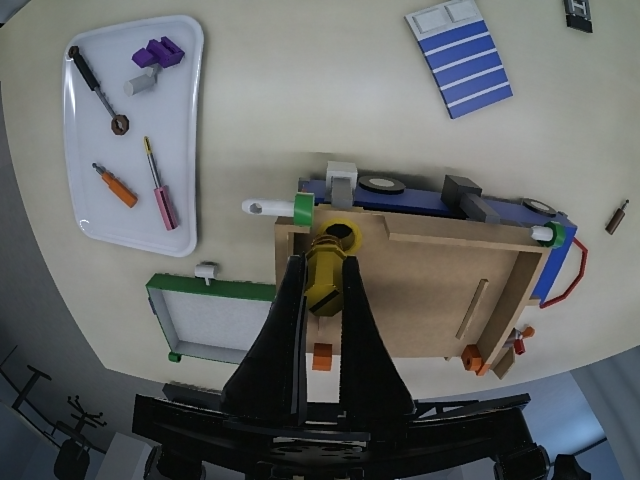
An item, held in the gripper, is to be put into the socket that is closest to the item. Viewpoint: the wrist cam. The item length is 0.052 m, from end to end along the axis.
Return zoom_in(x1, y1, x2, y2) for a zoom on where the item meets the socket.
zoom_in(260, 210, 380, 330)
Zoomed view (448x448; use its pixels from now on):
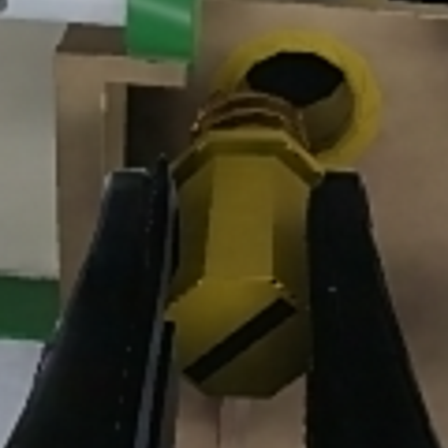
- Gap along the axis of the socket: 1 mm

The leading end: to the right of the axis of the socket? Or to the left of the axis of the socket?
Left

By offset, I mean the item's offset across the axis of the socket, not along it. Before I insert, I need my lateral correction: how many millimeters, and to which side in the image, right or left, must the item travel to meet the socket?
7 mm, right
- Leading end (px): (250, 129)
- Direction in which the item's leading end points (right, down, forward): [0.05, -0.47, 0.88]
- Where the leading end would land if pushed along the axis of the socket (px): (250, 127)

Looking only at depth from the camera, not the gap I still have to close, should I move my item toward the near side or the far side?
Toward the near side.
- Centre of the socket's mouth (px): (294, 109)
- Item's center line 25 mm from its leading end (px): (245, 216)
